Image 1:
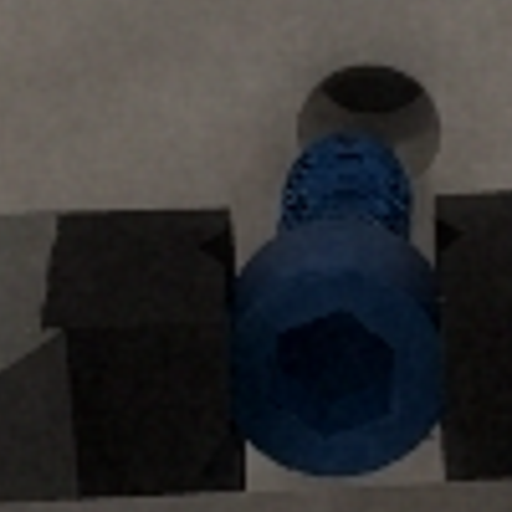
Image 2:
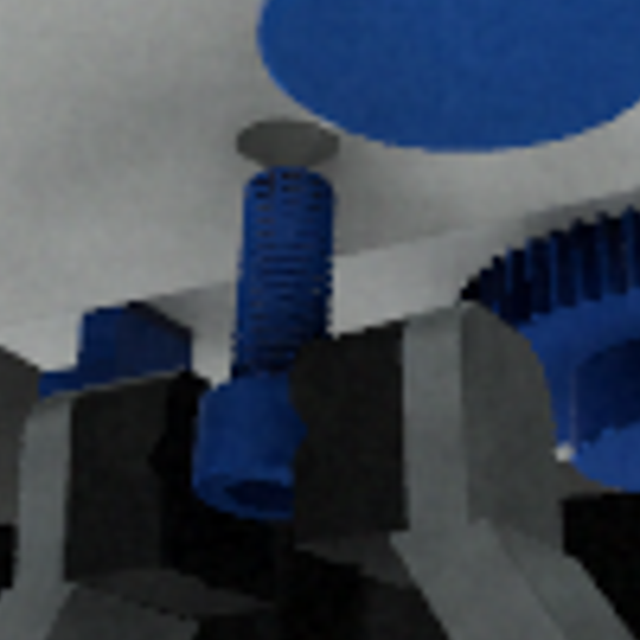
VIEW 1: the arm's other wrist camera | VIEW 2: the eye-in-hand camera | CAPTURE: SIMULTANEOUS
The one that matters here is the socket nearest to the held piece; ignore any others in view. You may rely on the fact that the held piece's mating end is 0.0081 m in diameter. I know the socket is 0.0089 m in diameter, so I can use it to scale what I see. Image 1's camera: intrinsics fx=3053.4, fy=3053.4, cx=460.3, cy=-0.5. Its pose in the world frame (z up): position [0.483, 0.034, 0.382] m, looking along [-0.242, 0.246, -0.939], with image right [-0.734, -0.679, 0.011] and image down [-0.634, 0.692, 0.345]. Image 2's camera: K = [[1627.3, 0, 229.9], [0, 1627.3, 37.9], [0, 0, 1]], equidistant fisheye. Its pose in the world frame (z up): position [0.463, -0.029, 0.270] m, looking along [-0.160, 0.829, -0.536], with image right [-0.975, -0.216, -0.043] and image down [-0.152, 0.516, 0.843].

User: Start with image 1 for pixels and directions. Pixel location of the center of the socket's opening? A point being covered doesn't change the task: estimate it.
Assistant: (369, 132)
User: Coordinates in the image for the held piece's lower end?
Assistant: (348, 193)
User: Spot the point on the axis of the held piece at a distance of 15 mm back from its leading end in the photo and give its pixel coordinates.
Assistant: (342, 283)
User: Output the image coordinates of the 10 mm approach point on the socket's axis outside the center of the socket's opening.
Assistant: (366, 195)
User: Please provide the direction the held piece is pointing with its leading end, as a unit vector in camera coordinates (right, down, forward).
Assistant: [-0.01, -0.29, 0.96]
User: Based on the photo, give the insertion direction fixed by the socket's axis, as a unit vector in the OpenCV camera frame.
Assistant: [-0.01, -0.34, 0.94]
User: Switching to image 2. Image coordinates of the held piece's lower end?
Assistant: (290, 190)
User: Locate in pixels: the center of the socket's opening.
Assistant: (287, 145)
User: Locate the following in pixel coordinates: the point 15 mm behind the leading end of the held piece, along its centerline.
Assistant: (281, 346)
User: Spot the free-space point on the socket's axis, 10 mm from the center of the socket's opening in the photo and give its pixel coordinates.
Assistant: (284, 250)
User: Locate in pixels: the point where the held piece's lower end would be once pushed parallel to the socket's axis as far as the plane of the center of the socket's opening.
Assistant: (291, 164)
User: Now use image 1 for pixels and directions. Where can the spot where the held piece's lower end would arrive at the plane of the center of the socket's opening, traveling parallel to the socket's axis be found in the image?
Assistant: (349, 176)
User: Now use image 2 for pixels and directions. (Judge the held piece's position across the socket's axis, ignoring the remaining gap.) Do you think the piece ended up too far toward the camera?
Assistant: No
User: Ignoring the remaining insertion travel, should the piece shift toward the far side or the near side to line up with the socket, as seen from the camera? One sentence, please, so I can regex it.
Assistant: It should shift toward the near side.
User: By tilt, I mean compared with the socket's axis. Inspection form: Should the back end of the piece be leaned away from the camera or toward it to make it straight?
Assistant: The back end should be leaned 3° away from the camera.
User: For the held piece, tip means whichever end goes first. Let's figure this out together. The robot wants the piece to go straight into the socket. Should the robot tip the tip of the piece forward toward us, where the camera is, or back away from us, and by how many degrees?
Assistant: Forward toward us, 3 degrees.
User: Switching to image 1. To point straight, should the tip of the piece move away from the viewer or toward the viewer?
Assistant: toward
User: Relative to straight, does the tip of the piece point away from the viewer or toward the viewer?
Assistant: away
